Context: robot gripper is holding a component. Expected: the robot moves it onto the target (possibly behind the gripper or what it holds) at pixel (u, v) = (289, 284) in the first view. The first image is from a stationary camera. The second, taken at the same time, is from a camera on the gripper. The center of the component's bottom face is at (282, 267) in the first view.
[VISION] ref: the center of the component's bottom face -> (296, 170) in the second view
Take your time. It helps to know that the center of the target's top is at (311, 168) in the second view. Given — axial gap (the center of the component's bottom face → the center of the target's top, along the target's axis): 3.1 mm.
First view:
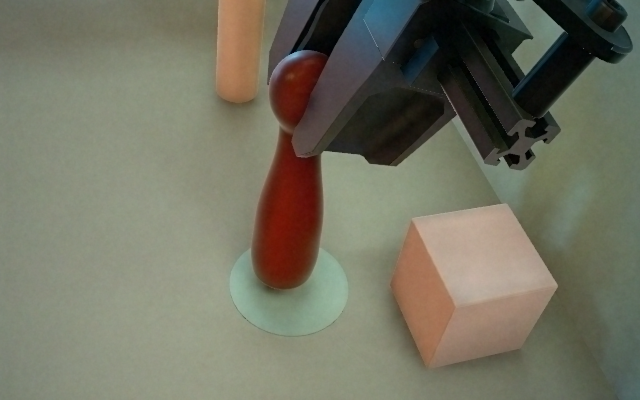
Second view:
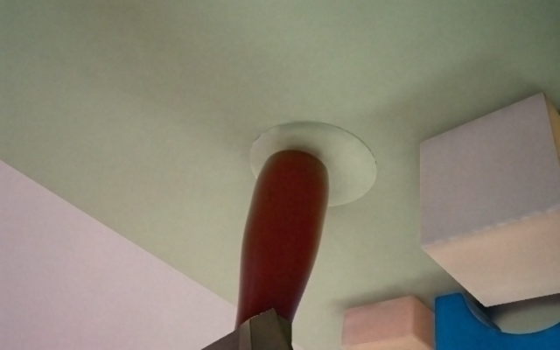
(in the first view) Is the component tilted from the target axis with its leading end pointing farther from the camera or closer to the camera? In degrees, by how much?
closer, 2 degrees
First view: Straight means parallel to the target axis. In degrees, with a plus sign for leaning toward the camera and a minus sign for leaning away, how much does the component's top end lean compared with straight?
-2°
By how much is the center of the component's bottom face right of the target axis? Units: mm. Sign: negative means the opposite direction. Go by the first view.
-2.8
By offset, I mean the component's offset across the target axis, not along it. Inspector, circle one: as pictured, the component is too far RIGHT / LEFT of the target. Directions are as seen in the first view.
Left
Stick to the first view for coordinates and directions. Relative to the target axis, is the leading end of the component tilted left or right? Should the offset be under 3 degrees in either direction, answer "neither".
neither
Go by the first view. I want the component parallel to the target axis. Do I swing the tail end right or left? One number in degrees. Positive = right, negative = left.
0
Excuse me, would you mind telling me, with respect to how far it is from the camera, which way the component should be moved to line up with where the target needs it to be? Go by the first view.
Nearer the camera
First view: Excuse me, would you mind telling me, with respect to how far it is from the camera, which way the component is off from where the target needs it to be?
Too far from the camera
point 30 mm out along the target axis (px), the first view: (301, 214)
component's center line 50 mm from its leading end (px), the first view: (301, 133)
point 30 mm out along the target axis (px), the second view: (295, 267)
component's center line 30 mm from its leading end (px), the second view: (274, 270)
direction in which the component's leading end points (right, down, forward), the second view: [0.18, -0.74, 0.65]
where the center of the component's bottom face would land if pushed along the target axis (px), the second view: (298, 162)
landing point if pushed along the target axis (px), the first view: (281, 273)
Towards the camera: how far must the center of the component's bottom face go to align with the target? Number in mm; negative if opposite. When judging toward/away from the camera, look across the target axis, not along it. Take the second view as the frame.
-1.8
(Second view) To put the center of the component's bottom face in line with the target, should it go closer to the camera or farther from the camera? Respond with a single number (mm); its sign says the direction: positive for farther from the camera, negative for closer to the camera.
1.8
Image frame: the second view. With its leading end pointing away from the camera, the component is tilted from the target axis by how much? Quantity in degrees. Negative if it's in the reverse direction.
1
